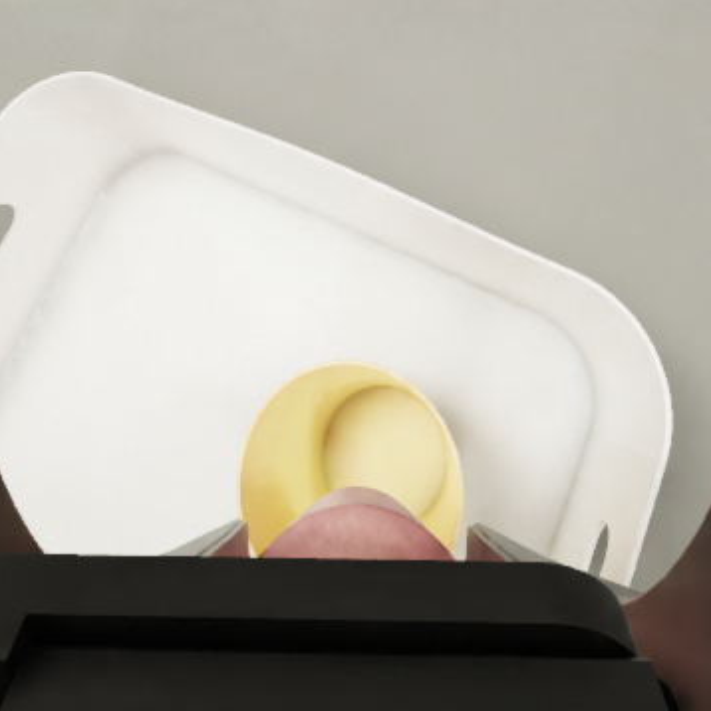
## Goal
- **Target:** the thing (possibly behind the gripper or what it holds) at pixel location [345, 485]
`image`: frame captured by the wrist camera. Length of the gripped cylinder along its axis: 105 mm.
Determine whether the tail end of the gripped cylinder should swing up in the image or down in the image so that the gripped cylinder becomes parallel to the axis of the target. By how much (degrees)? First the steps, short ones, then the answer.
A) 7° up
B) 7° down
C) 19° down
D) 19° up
Leading end at (357, 573)
10 mm back along its center line: (357, 578)
If it were straight, that would be at (350, 583)
The difference has a component of 5.6 px up in the image
At about 4.27 px/mm, that's 5.6 / 4.27 = 1.3 mm
Its tail end leans asin(1.3 / 10) = 7° that way, so its leading end points down in the image
=> B

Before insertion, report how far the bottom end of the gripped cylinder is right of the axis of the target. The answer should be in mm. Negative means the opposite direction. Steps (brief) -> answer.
Leading end at (357, 573), target at (345, 485)
Gap along the axis ≈ 18.5 mm
Pushed straight in, it lands at (369, 556)
Its miss has a component of 23.1 px right
Scale that way ≈ 3.05 px/mm
Offset = 23.1 / 3.05 = 7.6 mm
=> 7.6

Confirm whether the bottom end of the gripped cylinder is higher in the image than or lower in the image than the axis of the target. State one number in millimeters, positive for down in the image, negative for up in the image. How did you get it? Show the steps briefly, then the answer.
Leading end at (357, 573), target at (345, 485)
Gap along the axis ≈ 18.5 mm
Pushed straight in, it lands at (369, 556)
Its miss has a component of 70.0 px down in the image
Scale that way ≈ 3.61 px/mm
Offset = 70.0 / 3.61 = 19.4 mm
=> 19.4

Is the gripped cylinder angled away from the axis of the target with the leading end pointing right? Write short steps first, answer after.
Leading end at (357, 573)
10 mm back along its center line: (357, 578)
If it were straight, that would be at (350, 583)
The difference has a component of 7.0 px right
At about 3.52 px/mm, that's 7.0 / 3.52 = 2.0 mm
Its tail end leans asin(2.0 / 10) = 12° that way, so its leading end points left
=> No
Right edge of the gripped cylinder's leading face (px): (433, 576)
